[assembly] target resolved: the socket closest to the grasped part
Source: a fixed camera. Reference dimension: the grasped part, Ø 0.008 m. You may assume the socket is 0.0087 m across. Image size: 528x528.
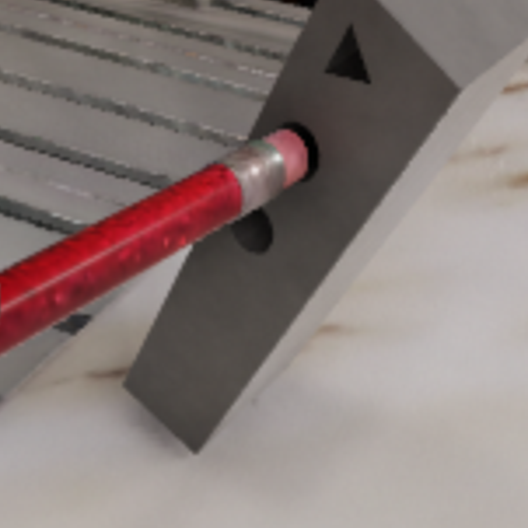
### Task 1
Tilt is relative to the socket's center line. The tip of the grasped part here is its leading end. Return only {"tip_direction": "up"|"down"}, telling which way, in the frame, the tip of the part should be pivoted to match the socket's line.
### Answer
{"tip_direction": "up"}

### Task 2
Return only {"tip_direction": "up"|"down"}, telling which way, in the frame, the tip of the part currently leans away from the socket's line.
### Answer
{"tip_direction": "down"}

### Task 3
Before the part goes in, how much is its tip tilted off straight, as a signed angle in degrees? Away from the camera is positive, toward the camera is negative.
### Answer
+2°

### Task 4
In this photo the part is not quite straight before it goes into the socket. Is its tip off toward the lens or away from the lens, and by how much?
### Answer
Away from the lens, 2°
